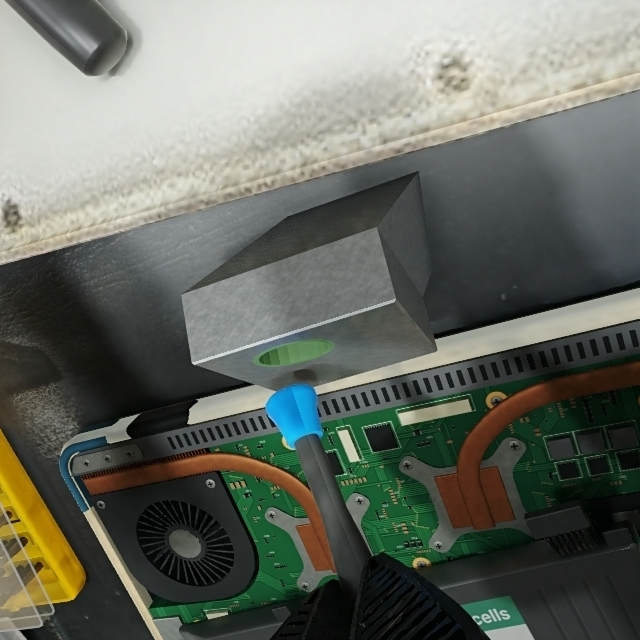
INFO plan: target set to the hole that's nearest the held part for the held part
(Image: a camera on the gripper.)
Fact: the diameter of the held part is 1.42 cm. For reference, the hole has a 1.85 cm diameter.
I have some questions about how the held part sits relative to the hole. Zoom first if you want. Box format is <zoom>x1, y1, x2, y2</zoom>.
<zoom>140, 310, 470, 640</zoom>
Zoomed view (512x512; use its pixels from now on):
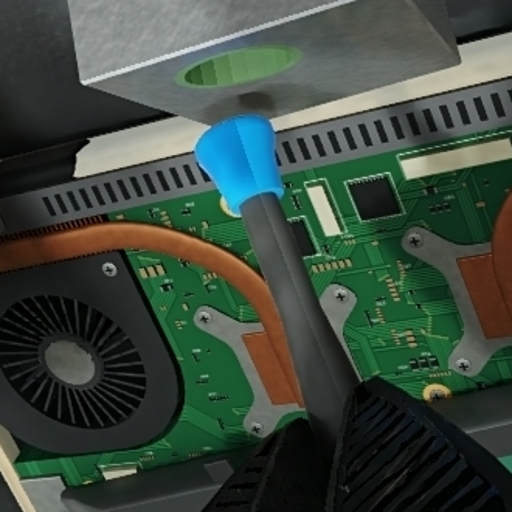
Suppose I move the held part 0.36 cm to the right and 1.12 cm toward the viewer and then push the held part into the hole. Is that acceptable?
No. Swing the held part's rear end 9° to the left and 13° away from the viewer, pivoting on its leading end. Then make that move, and push it straight in.
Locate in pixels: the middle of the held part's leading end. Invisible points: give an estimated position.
(231, 133)
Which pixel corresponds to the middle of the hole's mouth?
(238, 67)
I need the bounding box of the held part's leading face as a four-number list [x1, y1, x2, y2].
[192, 111, 269, 154]
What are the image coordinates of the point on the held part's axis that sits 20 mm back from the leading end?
(271, 236)
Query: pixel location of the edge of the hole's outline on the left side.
(184, 79)
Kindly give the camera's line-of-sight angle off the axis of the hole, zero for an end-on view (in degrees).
75
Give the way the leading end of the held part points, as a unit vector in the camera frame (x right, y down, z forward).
[-0.36, -0.80, 0.49]
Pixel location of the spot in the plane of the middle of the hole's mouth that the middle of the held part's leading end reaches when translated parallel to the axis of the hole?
(222, 88)
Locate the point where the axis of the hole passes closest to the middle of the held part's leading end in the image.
(248, 115)
